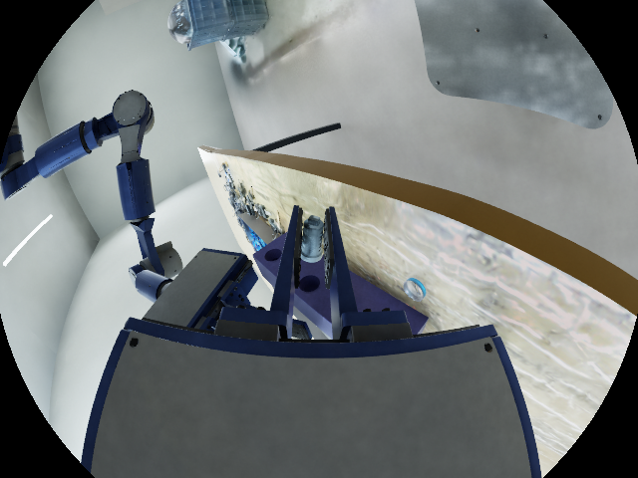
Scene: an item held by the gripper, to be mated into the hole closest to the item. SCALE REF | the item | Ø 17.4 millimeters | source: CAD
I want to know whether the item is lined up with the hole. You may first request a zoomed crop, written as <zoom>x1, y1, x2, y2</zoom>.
<zoom>250, 180, 370, 300</zoom>
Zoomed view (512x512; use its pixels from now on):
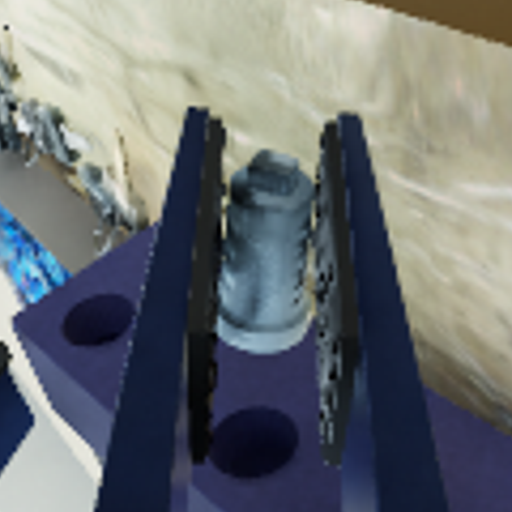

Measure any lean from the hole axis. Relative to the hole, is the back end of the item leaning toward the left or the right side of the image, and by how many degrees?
Toward the right side, 14 degrees

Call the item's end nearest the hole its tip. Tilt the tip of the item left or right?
Right

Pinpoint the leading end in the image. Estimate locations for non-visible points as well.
(259, 319)

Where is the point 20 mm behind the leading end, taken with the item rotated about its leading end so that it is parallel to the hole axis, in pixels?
(237, 231)

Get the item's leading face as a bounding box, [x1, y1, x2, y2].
[210, 287, 308, 354]

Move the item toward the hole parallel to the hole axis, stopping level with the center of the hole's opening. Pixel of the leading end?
(290, 437)

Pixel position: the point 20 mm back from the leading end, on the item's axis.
(268, 230)

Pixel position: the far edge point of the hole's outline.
(244, 408)

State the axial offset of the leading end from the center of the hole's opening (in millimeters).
33.1

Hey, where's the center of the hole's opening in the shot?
(252, 441)

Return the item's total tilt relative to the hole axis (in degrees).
15
